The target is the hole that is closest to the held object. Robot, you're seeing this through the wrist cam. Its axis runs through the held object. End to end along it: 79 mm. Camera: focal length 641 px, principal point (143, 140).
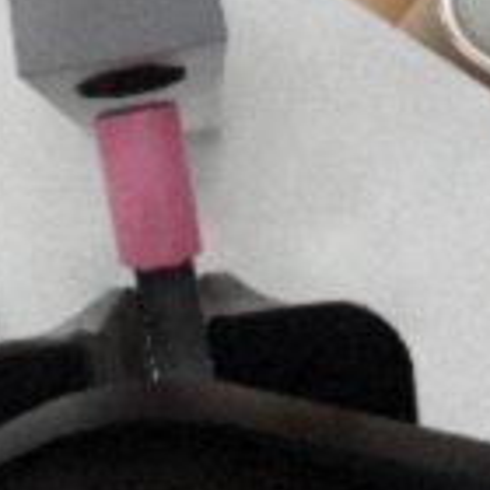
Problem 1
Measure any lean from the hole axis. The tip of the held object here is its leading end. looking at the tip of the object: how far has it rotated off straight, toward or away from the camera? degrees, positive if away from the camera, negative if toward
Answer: -16°
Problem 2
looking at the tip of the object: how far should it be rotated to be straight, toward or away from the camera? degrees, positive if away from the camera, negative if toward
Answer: +16°
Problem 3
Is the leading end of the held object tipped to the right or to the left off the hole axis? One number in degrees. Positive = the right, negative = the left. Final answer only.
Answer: -1
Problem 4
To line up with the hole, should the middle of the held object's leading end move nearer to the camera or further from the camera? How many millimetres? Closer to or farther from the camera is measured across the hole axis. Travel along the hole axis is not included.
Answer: Hard to tell from this view: somewhere between 10.0 mm nearer and 3.0 mm further. I'd look again from closer, or from another side.
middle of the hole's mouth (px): (130, 82)
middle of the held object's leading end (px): (134, 107)
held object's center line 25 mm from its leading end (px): (154, 215)
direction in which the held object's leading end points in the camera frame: [-0.18, -0.98, -0.12]
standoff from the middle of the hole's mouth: 4.5 mm
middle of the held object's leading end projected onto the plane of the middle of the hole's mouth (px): (131, 88)
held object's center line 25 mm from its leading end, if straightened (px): (152, 218)
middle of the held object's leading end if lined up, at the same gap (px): (133, 102)
